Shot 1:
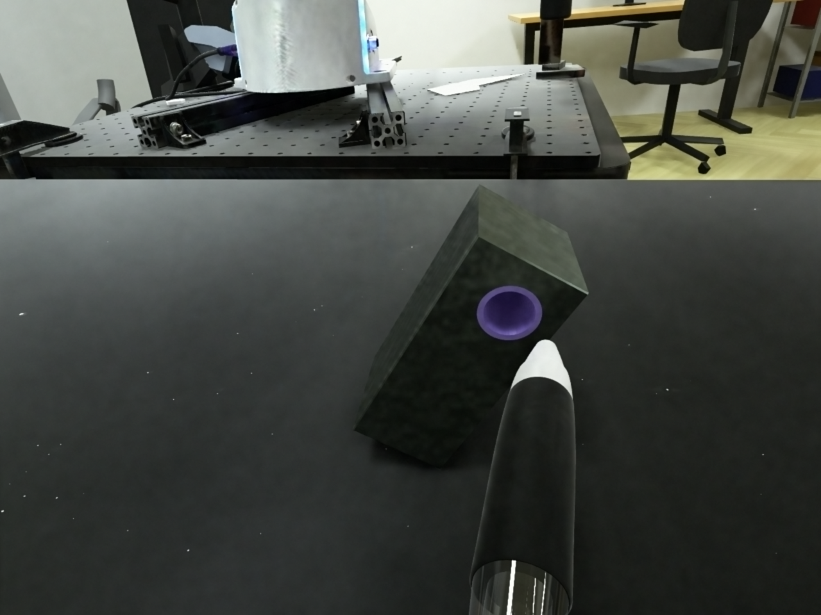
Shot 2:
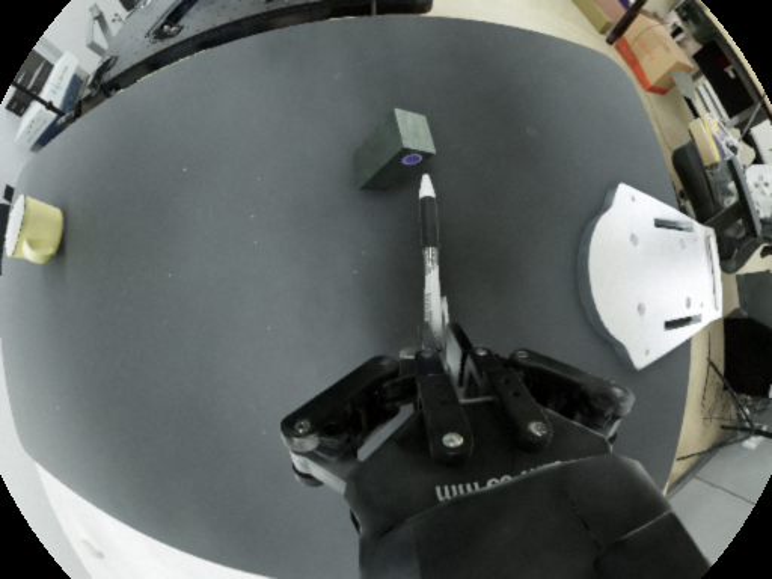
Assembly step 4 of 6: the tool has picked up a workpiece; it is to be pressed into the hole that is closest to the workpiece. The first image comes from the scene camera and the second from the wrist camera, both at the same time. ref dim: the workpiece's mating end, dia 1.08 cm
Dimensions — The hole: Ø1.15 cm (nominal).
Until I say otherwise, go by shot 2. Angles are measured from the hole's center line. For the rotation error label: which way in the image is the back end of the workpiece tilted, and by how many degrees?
Left, 8°
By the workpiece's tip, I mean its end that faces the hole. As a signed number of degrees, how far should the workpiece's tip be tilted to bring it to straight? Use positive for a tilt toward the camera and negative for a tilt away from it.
+8°
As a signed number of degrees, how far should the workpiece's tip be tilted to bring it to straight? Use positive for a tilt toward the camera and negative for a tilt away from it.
+8°
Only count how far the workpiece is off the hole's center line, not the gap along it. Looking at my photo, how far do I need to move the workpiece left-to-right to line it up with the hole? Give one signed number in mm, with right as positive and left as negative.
-7 mm
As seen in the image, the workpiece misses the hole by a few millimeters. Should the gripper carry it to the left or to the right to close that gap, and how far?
To the left, 7 mm
